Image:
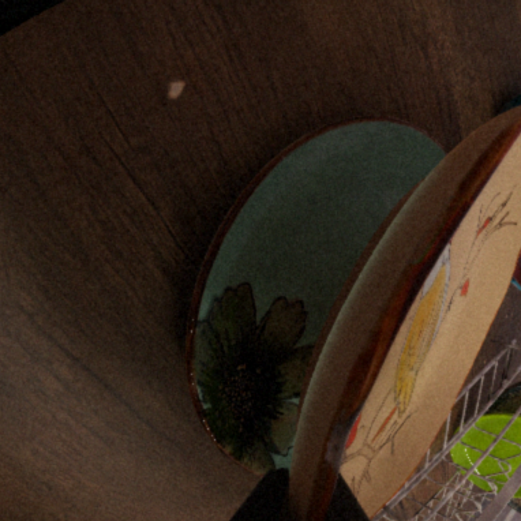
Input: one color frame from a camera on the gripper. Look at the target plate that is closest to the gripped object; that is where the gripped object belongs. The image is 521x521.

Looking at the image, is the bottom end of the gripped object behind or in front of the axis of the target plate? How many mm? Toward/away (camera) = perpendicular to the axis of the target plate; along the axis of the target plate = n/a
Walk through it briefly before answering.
Leading end at (404, 331), target plate at (377, 321)
Gap along the axis ≈ 31.4 mm
Pushed straight in, it lands at (353, 306)
Its miss has a component of 28.3 px toward the viewer
Scale that way ≈ 1.25 px/mm
Offset = 28.3 / 1.25 = 22.6 mm
=> 22.6 mm in front

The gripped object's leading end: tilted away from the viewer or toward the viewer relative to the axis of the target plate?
Toward

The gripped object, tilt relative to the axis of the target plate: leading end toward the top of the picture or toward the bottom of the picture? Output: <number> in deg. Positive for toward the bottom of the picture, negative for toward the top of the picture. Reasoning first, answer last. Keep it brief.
Leading end at (404, 331)
30 mm back along its center line: (468, 364)
If it were straight, that would be at (464, 362)
The difference has a component of 0.4 px toward the bottom of the picture
At about 2.6 px/mm, that's 0.4 / 2.6 = 0.2 mm
Its back end leans asin(0.2 / 30) = 0° that way
=> 0

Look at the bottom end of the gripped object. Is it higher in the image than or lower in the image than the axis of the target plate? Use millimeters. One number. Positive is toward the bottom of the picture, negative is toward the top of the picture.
-1.5

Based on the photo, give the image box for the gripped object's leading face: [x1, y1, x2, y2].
[294, 167, 469, 472]

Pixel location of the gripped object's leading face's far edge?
(431, 345)

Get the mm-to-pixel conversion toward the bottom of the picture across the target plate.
1.9
